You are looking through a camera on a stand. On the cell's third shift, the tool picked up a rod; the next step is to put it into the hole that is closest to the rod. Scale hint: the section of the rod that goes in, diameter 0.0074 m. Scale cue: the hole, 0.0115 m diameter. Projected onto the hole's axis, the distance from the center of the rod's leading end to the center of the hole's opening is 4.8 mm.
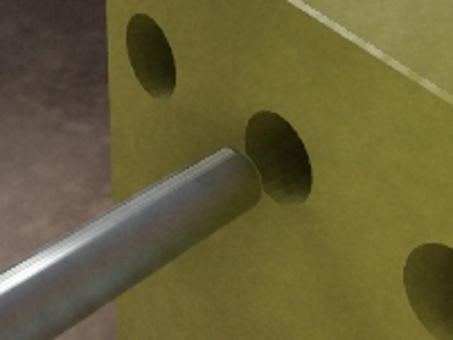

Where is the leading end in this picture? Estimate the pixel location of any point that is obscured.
(243, 172)

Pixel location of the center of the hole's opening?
(277, 159)

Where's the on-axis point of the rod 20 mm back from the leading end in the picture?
(81, 272)

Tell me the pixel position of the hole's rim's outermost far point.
(251, 170)

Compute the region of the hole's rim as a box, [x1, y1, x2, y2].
[244, 110, 312, 207]

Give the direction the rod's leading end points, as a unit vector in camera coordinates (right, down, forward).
[0.63, -0.43, 0.64]

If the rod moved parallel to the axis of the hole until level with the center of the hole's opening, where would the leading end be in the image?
(277, 158)

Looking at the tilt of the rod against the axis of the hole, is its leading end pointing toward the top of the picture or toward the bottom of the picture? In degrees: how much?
Up, 7.1 degrees
